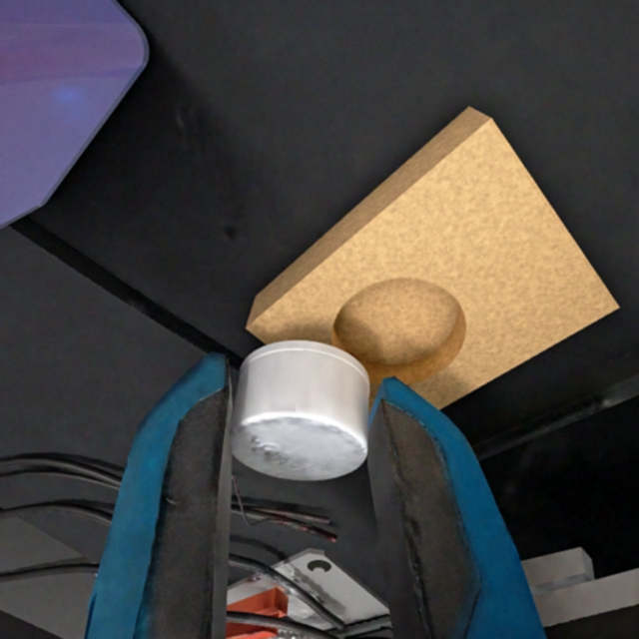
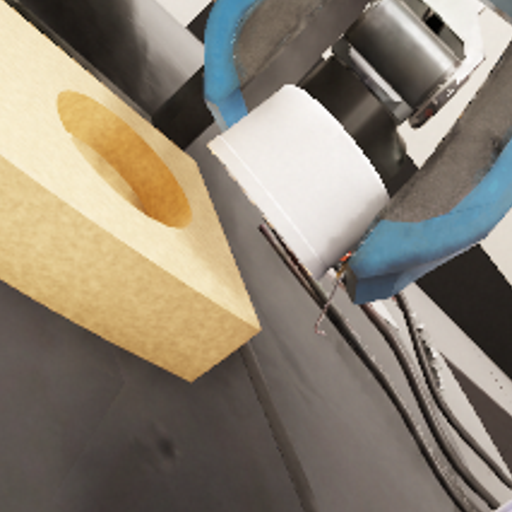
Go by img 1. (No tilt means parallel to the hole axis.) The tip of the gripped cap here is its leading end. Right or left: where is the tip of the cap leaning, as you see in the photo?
right

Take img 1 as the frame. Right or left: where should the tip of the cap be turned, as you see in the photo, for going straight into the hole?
left

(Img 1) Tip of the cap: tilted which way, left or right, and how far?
2.8° to the right

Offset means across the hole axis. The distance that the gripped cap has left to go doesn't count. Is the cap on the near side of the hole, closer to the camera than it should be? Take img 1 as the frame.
No

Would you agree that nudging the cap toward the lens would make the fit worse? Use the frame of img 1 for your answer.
No

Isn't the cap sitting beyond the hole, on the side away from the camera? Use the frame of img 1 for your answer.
Yes

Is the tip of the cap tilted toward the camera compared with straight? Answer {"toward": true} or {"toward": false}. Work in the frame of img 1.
{"toward": true}

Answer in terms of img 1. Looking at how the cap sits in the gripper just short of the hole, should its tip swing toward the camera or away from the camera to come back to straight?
Its tip should swing 12.2° away from the camera.

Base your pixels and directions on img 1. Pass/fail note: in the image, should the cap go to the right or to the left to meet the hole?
To the right

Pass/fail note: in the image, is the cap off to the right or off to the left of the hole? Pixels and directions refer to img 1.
Off to the left
